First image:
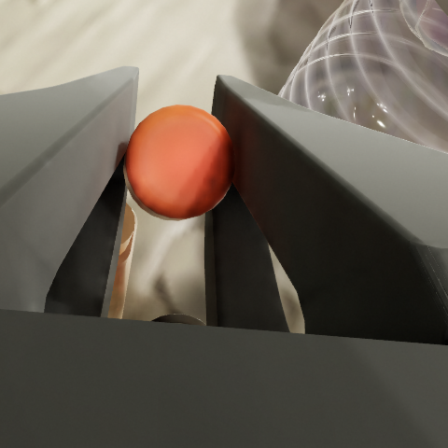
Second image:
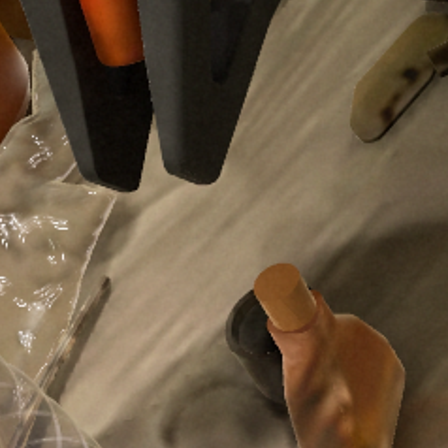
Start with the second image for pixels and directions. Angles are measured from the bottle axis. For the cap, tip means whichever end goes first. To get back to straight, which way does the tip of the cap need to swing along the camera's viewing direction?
Away from the camera
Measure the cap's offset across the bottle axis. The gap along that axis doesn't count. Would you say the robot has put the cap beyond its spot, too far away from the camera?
Yes
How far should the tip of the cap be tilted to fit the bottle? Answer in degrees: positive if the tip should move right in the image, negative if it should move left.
+13°
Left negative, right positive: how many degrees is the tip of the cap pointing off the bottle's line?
-13°
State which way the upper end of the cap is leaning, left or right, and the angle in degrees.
Right, 13 degrees
